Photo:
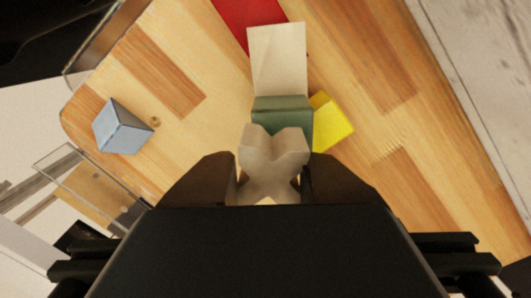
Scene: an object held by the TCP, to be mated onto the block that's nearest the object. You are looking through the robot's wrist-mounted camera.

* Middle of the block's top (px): [282, 139]
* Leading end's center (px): [270, 151]
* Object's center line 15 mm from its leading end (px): [270, 167]
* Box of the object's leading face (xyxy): [240, 121, 302, 177]
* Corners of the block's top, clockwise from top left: [250, 110], [314, 107], [312, 166], [254, 168]
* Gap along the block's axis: 0.98 cm
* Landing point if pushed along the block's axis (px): [269, 142]

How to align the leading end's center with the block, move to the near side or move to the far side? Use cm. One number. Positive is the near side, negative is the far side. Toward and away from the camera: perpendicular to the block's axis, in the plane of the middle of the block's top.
0.08

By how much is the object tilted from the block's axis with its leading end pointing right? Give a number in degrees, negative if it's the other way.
0

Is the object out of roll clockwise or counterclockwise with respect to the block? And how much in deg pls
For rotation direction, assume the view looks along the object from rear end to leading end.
Clockwise, 8°

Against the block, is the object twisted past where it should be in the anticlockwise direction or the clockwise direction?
clockwise

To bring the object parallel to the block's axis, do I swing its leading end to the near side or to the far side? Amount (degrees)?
0°

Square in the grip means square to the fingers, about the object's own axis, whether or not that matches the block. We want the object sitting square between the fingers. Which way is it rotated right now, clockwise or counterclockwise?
Right now it's rotated clockwise, by 8°.

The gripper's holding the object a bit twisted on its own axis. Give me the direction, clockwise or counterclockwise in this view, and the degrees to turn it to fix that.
Counterclockwise, 8°
